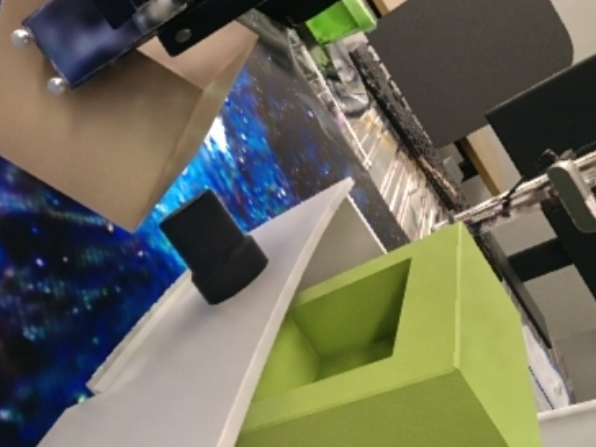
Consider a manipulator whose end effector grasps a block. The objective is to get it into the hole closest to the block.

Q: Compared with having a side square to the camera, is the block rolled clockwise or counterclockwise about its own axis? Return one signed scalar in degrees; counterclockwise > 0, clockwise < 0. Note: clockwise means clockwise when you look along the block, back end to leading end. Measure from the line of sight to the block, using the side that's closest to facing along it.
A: -32
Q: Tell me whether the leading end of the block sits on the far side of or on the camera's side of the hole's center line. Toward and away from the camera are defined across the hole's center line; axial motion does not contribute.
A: Far side
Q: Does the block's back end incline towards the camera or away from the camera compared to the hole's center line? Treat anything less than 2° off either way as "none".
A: Away
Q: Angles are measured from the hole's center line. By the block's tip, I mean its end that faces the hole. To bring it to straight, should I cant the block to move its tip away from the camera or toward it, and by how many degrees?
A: Tip away from the camera, 3°
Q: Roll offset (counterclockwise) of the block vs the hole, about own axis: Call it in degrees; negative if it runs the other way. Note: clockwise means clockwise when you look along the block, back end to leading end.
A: -3
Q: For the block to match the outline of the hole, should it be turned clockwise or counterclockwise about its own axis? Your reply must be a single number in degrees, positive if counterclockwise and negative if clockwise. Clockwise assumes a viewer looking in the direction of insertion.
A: +3
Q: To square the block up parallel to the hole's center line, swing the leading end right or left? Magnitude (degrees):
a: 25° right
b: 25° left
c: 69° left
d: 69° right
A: b
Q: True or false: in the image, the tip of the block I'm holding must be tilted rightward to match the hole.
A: False
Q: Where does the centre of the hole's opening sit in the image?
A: [326, 328]
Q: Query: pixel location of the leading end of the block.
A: [198, 131]
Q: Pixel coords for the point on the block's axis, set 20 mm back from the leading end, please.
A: [148, 100]
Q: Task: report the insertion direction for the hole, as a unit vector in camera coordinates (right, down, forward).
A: [0.55, 0.83, 0.11]
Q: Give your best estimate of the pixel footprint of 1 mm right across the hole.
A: 2.8
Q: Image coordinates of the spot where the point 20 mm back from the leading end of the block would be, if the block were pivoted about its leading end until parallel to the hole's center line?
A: [165, 81]
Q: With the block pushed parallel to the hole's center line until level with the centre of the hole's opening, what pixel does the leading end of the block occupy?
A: [328, 323]
